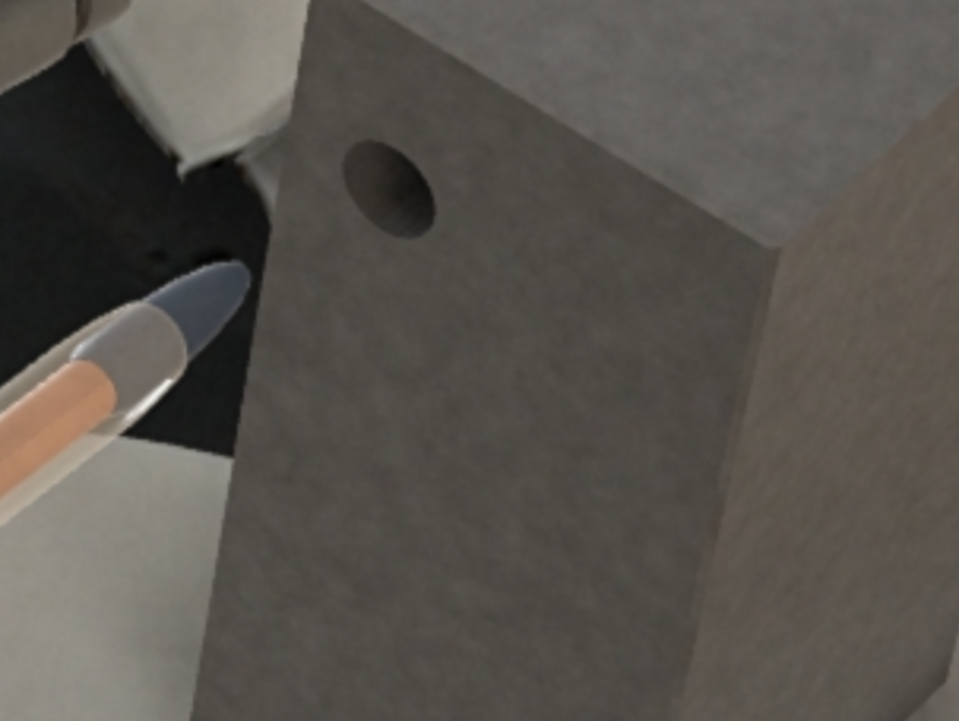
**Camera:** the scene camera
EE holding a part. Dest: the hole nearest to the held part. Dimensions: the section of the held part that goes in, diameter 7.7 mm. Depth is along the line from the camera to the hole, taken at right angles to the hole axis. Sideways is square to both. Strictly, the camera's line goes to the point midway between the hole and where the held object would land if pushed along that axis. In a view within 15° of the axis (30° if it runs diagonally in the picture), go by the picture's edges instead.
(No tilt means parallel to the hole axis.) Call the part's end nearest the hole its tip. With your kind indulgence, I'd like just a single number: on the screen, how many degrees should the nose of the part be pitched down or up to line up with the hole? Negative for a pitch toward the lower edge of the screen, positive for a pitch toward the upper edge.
+2°

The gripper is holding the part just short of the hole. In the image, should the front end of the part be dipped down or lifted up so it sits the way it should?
up

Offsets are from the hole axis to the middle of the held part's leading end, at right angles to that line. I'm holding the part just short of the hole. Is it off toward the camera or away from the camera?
It's off toward the camera.

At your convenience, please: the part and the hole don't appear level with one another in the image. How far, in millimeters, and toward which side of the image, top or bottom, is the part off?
Toward the top, 2.4 mm

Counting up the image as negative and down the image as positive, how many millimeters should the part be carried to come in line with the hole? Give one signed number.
+2.4 mm

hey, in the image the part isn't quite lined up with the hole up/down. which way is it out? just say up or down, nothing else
up

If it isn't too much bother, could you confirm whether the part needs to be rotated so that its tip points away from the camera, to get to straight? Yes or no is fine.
No

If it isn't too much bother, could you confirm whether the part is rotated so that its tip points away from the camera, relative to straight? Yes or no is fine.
Yes
